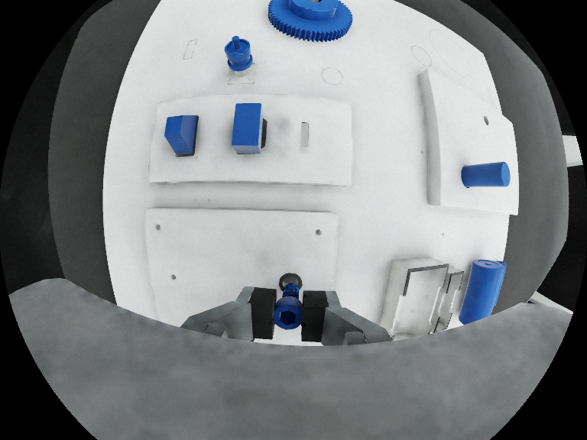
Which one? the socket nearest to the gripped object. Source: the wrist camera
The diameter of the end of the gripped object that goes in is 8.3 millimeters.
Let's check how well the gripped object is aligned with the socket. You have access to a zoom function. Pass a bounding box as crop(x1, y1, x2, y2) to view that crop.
crop(260, 260, 360, 360)
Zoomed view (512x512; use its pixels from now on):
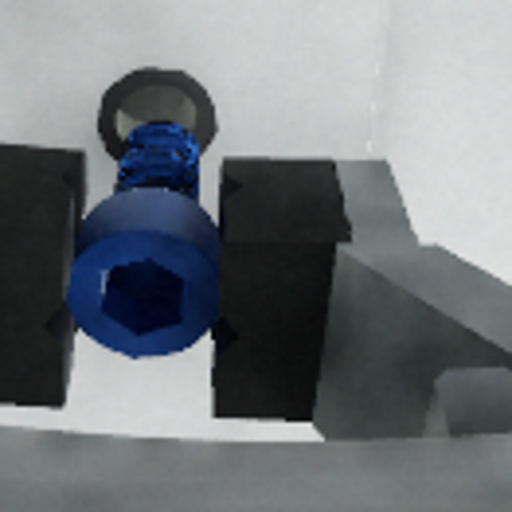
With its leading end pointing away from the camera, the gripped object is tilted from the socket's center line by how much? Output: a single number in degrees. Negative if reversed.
3
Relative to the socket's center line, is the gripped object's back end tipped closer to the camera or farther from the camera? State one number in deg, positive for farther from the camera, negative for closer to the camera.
-3
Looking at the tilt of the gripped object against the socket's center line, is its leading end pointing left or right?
Right
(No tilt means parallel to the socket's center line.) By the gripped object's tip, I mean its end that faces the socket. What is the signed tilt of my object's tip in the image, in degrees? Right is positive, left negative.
8°
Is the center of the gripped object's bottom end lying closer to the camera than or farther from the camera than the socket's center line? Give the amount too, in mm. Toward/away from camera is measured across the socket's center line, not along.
2.2 mm farther
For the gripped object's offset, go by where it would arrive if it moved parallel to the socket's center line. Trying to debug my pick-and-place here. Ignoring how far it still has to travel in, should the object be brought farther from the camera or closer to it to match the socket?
Closer
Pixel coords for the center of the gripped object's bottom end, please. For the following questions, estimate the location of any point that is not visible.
x=160, y=152
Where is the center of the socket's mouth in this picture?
x=157, y=121
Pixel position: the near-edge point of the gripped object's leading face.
x=153, y=117
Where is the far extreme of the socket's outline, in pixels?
x=164, y=157
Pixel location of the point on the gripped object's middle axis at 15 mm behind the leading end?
x=151, y=218
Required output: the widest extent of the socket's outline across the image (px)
82
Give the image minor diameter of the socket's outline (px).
74
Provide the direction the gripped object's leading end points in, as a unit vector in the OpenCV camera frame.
[0.04, -0.08, 1.00]
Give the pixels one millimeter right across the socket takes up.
9.3
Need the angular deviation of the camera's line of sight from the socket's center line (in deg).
24
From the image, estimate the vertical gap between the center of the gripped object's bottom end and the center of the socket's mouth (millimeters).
3.3
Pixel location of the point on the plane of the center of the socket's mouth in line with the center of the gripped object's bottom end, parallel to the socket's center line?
x=157, y=140
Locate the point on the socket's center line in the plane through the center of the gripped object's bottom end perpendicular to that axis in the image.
x=159, y=134
